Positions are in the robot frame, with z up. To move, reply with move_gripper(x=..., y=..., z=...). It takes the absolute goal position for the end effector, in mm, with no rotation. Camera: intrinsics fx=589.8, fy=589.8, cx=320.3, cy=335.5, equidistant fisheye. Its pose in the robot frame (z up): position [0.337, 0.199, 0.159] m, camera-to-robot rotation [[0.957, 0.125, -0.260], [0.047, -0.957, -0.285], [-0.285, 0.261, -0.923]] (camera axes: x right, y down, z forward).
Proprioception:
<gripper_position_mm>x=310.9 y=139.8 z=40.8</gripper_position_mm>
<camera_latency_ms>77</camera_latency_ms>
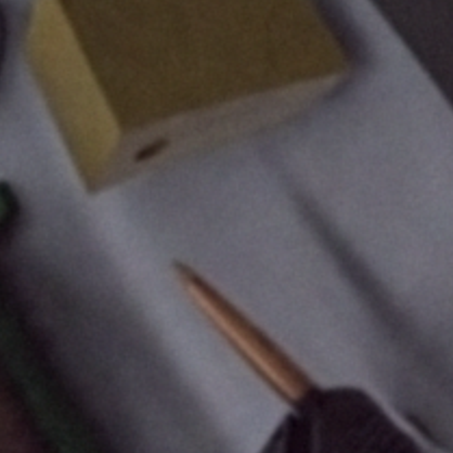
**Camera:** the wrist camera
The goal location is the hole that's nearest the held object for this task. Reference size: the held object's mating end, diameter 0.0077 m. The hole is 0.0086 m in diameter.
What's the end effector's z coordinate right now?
40.8 mm
